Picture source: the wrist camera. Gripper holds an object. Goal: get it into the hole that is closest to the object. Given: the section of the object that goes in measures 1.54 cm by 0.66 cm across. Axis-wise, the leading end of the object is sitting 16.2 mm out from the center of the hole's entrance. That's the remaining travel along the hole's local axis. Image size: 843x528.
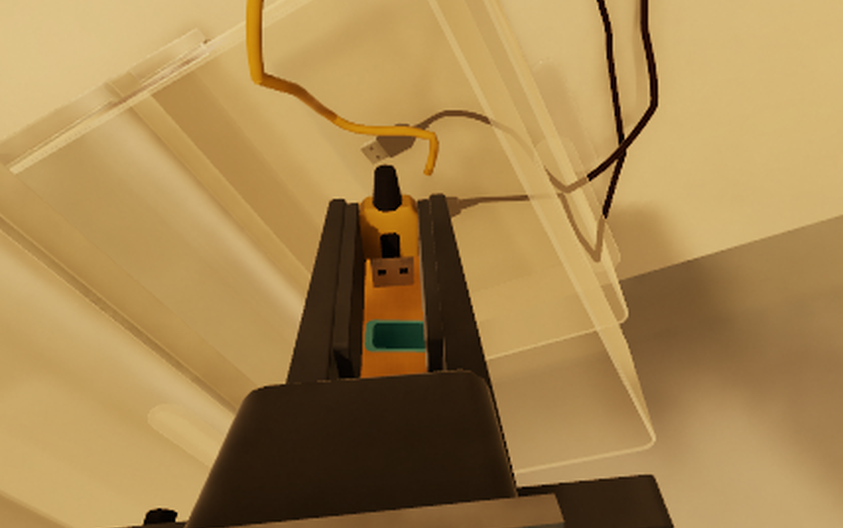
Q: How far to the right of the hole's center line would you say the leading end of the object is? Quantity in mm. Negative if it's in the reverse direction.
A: -4
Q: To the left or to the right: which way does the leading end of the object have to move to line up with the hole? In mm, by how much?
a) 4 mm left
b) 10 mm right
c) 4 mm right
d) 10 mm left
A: c
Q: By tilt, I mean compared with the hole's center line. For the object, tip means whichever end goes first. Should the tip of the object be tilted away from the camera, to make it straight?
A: No
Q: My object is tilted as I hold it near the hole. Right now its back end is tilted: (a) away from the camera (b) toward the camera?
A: b
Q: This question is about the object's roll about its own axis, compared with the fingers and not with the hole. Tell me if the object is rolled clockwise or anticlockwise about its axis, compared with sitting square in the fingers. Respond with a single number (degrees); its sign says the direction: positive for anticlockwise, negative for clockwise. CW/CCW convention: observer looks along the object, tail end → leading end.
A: 1
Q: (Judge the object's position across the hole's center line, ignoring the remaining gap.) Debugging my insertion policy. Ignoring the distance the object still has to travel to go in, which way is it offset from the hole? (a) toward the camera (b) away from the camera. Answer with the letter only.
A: b
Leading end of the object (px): (393, 280)
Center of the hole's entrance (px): (403, 335)
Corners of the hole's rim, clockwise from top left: (373, 322), (431, 323), (433, 348), (372, 348)
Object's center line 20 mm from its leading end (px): (389, 229)
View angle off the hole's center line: 38 degrees
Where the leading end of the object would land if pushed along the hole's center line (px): (390, 318)
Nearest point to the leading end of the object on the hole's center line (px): (406, 298)
